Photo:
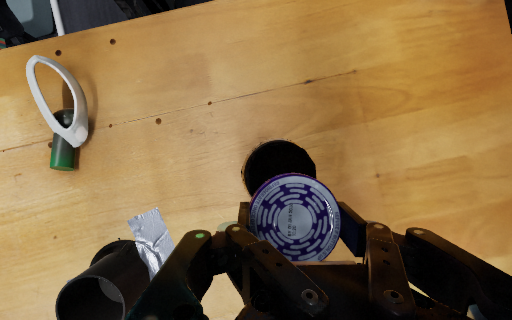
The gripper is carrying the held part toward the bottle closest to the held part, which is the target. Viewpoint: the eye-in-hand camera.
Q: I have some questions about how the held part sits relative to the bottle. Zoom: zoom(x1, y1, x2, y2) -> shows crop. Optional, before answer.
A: zoom(200, 90, 430, 320)
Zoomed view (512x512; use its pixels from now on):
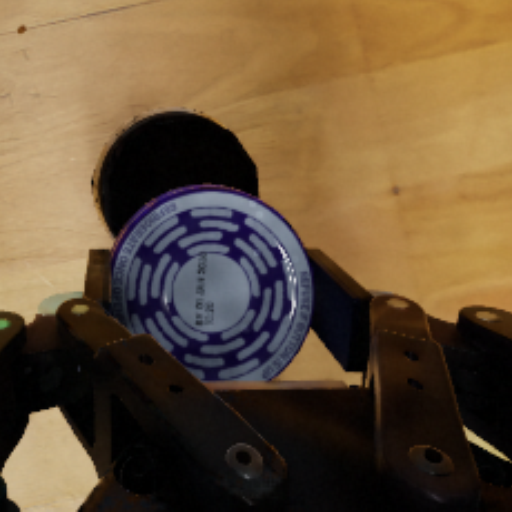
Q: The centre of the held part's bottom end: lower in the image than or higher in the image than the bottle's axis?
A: Lower
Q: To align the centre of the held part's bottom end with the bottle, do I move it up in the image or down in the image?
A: Up
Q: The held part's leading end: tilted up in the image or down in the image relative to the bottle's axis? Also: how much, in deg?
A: 3.1 degrees down
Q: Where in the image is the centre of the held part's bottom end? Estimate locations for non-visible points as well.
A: (206, 286)
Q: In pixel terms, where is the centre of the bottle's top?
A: (181, 194)
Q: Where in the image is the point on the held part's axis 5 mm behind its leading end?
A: (209, 290)
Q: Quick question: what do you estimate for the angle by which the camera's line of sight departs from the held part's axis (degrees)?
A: 16.4
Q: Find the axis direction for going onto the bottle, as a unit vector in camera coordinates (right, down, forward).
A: [0.01, 0.00, 1.00]
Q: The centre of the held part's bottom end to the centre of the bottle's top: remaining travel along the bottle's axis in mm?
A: Unclear when looking along the axis: probably 20 to 39 mm. A side view would help.
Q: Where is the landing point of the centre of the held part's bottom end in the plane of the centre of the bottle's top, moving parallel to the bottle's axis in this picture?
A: (196, 269)
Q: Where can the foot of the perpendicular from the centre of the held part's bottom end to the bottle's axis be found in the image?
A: (189, 200)
